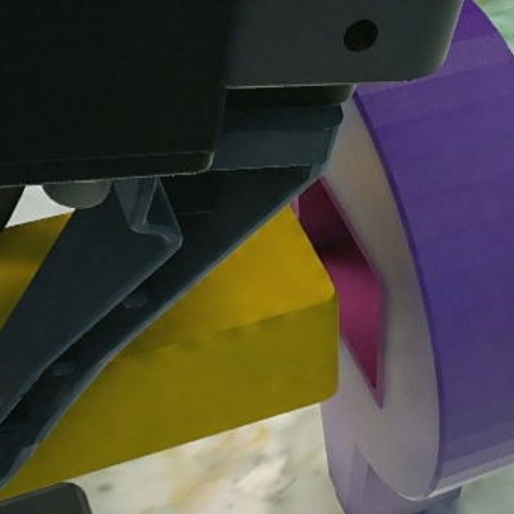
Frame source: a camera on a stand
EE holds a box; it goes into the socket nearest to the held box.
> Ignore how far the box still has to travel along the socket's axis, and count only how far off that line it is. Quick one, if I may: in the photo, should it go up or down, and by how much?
Up, 0.9 mm
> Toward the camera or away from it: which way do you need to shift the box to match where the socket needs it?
Away
